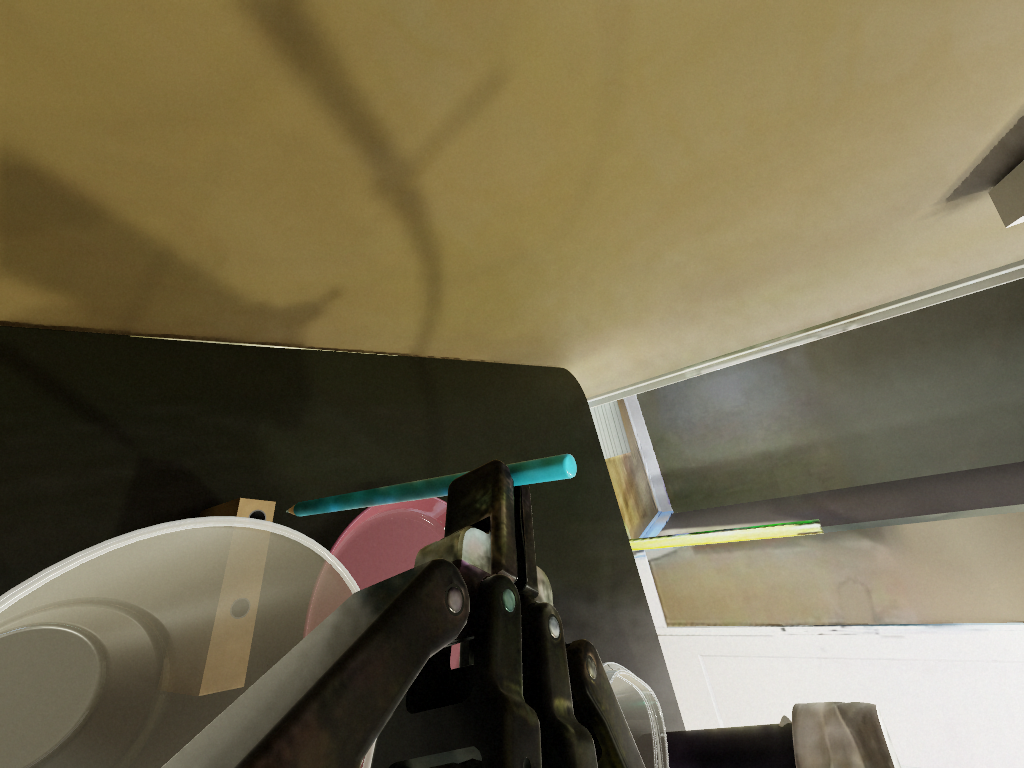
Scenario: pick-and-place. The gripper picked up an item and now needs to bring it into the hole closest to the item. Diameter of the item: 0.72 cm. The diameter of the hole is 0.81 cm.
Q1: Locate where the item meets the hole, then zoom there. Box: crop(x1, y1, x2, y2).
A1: crop(230, 460, 330, 560)
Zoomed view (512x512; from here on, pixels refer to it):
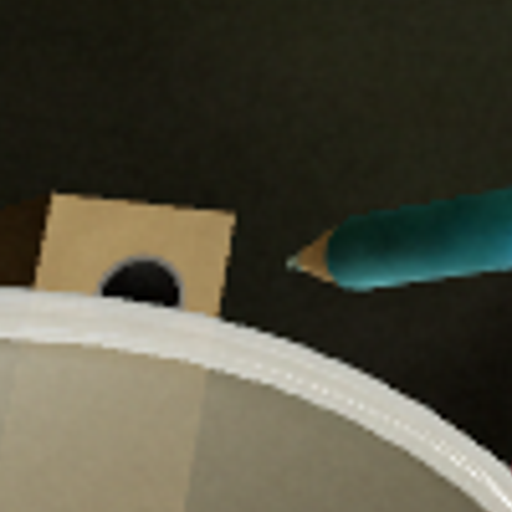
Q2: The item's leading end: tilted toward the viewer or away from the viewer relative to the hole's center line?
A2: Away
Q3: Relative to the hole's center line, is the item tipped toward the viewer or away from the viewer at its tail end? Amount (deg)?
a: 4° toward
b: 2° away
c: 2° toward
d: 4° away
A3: a
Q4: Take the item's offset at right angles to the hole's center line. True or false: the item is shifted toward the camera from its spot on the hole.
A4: False
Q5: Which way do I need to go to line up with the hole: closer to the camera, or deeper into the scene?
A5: Closer to the camera.
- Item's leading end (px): (290, 262)
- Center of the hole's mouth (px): (139, 299)
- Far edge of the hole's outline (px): (178, 288)
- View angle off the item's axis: 25°
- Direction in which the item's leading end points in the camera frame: [-0.78, 0.25, 0.57]
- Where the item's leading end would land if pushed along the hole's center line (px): (191, 290)
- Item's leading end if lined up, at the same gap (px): (239, 271)
